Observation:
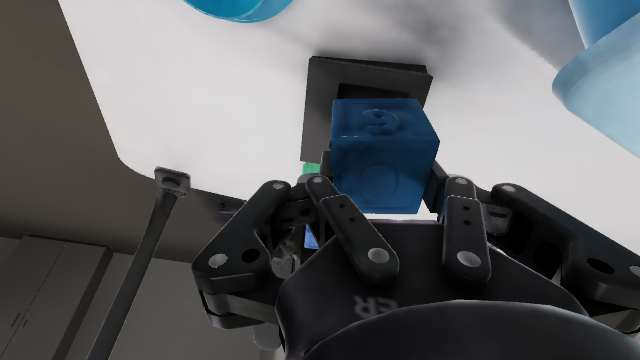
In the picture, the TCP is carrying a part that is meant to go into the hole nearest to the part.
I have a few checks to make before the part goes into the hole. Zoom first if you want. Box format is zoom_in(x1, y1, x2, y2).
zoom_in(300, 40, 480, 220)
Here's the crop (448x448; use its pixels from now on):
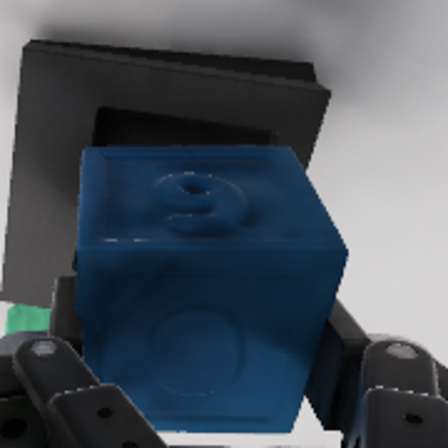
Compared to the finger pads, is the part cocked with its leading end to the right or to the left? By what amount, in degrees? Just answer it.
1° right
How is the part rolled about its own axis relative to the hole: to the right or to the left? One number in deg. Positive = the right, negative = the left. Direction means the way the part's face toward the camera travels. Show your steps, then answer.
Across its leading end, its midline runs from (80, 233) to (271, 235)
Matched to the hole, that would run from (81, 222) to (268, 245)
So it's rolled about 8° to the left
So: -8
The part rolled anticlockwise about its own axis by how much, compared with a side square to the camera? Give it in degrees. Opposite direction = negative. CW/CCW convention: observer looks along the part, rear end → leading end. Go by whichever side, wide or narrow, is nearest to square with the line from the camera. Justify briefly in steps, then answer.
Across its leading end, its midline runs from (80, 233) to (271, 235)
Square to the camera, that would run from (83, 254) to (273, 213)
So it's rolled about 15° clockwise
So: -15
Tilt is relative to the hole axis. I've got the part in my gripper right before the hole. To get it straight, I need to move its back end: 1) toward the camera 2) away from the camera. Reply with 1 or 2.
1
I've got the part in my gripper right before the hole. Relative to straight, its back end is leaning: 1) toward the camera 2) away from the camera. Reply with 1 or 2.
2
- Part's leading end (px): (175, 234)
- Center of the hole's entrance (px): (168, 206)
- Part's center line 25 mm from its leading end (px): (184, 282)
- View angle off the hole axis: 18°
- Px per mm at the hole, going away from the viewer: 3.0
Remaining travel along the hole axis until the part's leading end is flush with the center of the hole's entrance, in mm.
Can't tell exactly at this size: roughly 12 to 34 mm. A closer look would settle it.
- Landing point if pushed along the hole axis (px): (170, 205)
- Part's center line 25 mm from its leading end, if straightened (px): (181, 268)
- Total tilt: 10°
